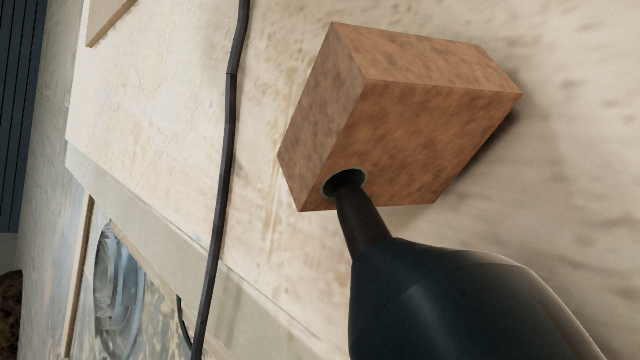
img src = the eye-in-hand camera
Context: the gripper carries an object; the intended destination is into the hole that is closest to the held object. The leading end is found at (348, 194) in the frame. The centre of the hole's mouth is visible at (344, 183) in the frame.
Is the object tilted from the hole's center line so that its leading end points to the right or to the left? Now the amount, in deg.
1.2° right
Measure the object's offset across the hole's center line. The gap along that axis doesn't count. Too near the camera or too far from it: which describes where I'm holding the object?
Too far from it.
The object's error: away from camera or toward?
Away from the camera.
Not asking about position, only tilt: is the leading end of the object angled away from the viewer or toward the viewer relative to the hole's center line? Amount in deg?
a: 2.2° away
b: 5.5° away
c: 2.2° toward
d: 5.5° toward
b
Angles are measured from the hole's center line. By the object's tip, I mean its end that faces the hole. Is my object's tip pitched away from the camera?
Yes.
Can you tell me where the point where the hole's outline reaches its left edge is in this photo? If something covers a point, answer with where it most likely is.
(323, 193)
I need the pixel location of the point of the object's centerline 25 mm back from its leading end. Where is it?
(375, 254)
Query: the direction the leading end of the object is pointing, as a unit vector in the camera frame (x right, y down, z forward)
[-0.28, -0.71, 0.64]
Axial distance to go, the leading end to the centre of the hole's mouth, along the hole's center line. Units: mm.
0.5 mm
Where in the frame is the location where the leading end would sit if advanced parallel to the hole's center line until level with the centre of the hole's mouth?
(348, 193)
